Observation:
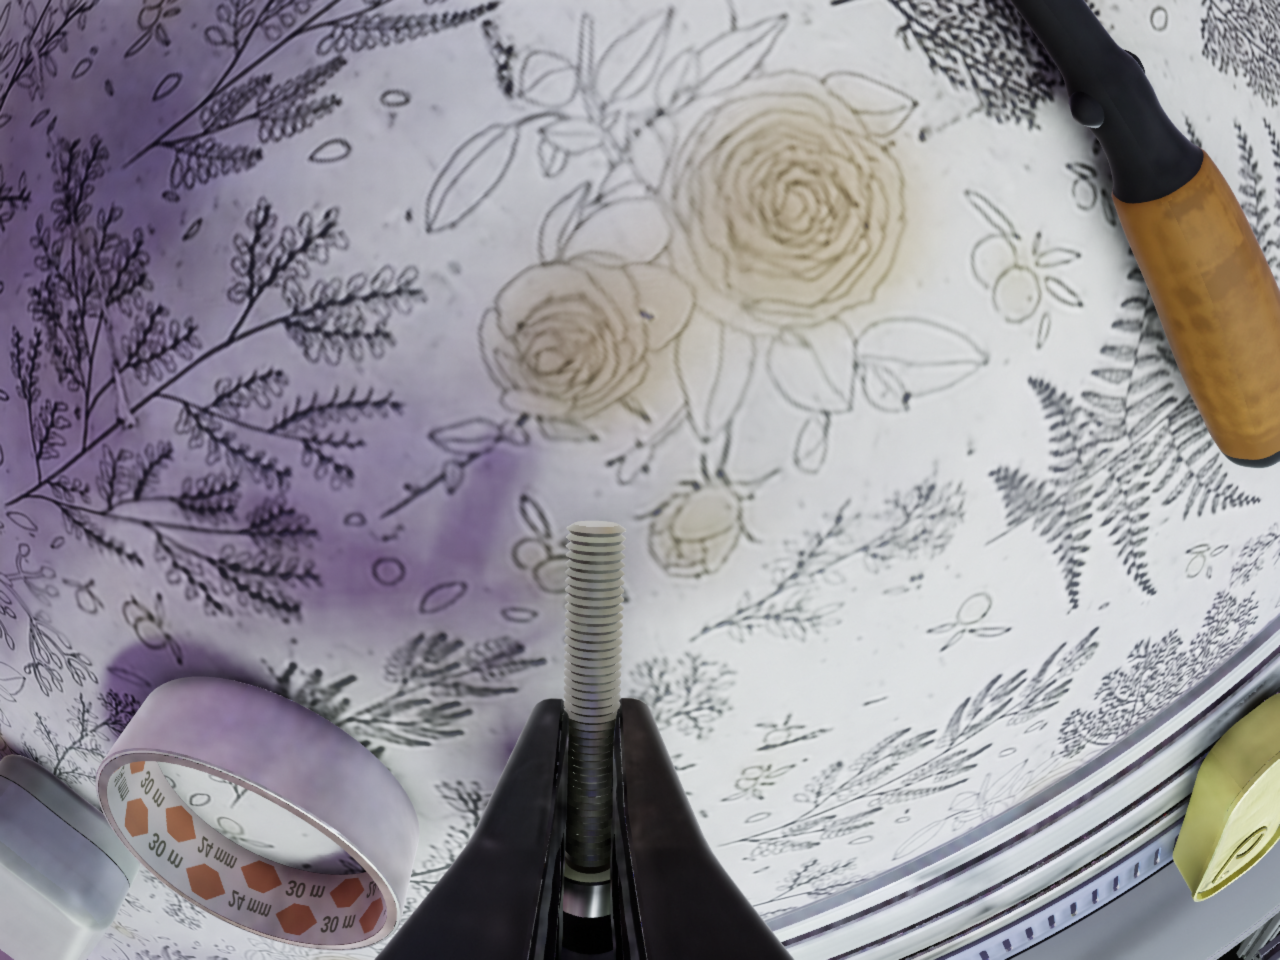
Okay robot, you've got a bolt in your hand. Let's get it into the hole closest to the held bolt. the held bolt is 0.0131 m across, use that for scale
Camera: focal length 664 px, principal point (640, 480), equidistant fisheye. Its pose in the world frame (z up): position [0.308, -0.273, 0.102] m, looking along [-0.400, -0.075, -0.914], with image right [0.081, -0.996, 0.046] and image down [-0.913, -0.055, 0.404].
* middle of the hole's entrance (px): (590, 915)
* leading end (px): (589, 895)
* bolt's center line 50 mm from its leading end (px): (594, 615)
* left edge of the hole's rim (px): (544, 914)
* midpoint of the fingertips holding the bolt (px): (592, 730)
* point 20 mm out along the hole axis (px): (590, 855)
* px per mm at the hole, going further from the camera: 4.7
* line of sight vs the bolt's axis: 50°
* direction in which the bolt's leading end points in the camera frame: [-0.04, 1.00, 0.08]
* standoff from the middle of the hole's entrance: 6.9 mm
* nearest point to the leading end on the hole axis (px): (590, 897)
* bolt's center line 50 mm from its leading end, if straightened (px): (591, 677)
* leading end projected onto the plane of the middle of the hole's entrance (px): (589, 914)
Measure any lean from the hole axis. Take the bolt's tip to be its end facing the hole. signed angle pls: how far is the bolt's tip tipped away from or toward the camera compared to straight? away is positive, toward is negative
-19°
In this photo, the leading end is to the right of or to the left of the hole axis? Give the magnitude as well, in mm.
left, 0.1 mm
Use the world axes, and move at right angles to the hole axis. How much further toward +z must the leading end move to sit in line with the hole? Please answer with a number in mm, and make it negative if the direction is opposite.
0.4
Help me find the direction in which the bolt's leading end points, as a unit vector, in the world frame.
[-0.94, -0.02, 0.33]
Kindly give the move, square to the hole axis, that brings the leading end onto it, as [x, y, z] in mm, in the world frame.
[0.0, -0.1, 0.4]
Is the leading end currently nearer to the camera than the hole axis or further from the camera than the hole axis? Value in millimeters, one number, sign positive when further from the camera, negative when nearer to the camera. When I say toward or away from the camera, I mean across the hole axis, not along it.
0.4
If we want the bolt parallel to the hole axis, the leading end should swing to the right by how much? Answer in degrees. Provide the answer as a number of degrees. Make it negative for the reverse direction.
0
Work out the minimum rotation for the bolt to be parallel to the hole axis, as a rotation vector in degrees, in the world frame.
[1, -19, 0]
